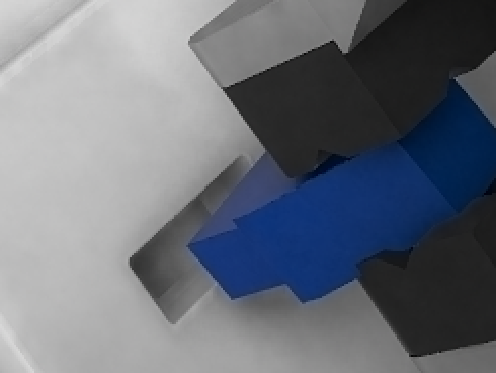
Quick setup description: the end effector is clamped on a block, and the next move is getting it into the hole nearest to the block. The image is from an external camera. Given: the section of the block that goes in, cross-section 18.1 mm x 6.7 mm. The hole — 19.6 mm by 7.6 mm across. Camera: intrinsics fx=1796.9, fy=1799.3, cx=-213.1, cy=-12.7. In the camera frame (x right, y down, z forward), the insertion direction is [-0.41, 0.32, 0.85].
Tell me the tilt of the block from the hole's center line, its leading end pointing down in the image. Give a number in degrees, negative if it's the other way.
+0.4

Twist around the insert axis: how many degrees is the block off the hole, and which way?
5.4°, counterclockwise

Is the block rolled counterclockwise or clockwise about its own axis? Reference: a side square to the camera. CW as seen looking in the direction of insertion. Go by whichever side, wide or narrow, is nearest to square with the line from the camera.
counterclockwise

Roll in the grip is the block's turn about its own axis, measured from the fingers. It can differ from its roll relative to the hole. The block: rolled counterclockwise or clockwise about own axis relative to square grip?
counterclockwise

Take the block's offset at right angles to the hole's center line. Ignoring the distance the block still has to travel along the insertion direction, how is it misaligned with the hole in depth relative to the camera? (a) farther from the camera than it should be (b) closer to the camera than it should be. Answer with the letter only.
a

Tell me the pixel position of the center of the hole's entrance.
(210, 236)

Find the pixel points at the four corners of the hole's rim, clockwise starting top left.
(127, 261), (244, 152), (288, 213), (173, 326)

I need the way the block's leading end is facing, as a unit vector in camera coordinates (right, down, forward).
[-0.41, 0.33, 0.85]

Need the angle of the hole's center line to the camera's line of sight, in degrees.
39.4°

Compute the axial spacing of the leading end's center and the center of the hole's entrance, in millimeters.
6 mm

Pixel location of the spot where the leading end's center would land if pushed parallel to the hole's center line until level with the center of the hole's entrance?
(218, 226)
